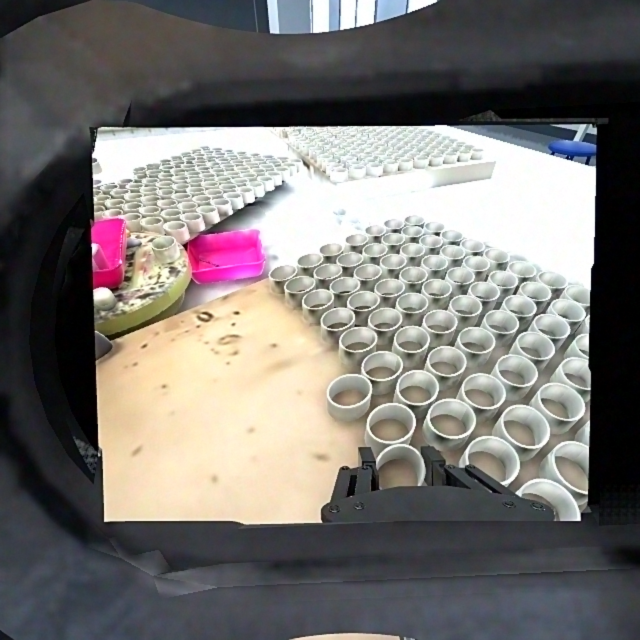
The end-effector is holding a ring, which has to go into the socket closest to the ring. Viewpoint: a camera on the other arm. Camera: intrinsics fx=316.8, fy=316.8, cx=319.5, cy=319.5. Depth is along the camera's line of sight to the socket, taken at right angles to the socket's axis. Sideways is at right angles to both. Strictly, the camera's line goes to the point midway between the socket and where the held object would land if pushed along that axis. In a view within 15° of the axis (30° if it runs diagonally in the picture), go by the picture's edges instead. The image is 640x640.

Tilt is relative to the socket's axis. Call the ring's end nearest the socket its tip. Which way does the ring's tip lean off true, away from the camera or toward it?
Away

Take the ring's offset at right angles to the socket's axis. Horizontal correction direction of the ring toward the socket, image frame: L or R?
L

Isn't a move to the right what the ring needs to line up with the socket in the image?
No

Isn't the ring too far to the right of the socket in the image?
Yes
